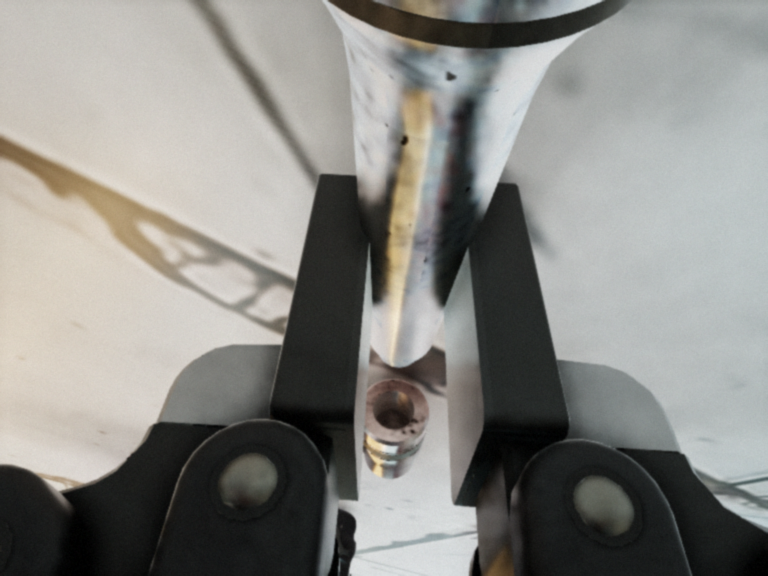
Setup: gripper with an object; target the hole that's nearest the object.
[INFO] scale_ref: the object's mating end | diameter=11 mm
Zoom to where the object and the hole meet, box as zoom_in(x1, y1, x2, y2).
zoom_in(240, 180, 550, 490)
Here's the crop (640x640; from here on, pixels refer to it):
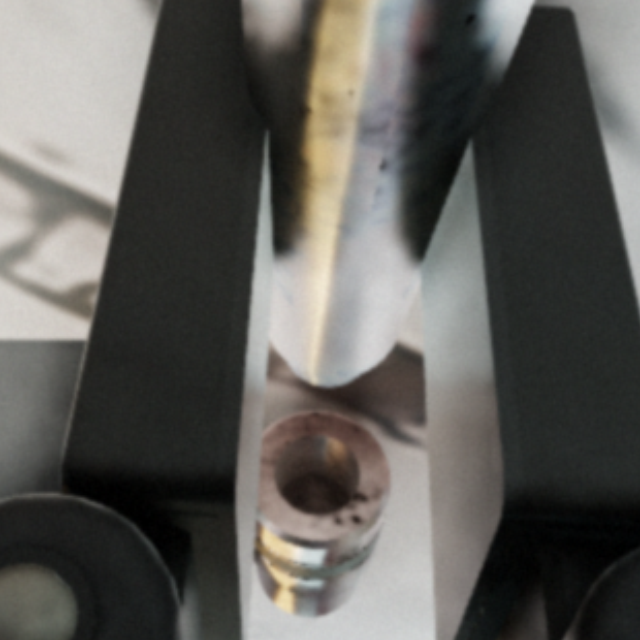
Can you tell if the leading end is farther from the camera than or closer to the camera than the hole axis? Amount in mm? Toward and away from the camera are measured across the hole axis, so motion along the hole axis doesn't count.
1.5 mm farther
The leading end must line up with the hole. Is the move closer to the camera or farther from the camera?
Closer
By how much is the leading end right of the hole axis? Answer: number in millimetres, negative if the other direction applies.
-0.2
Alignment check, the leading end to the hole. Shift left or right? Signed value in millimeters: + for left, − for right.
-0.2
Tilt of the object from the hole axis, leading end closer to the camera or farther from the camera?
Farther
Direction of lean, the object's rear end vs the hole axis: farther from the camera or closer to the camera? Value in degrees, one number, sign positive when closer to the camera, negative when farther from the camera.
16.8
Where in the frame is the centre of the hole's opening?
[317, 474]
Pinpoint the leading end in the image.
[327, 342]
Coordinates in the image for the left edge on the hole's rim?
[274, 469]
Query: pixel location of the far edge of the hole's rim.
[320, 434]
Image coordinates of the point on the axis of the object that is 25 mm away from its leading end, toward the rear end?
[337, 278]
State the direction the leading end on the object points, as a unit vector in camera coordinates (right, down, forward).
[-0.01, 0.36, 0.93]
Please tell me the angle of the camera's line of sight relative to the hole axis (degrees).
24.3
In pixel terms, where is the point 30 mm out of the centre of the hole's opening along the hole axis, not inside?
[326, 372]
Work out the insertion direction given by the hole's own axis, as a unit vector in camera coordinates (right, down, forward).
[-0.02, 0.62, 0.79]
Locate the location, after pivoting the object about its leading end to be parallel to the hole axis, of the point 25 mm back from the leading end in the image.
[339, 214]
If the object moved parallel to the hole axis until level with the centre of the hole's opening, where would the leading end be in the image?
[317, 464]
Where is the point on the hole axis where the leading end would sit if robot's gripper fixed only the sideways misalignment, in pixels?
[328, 353]
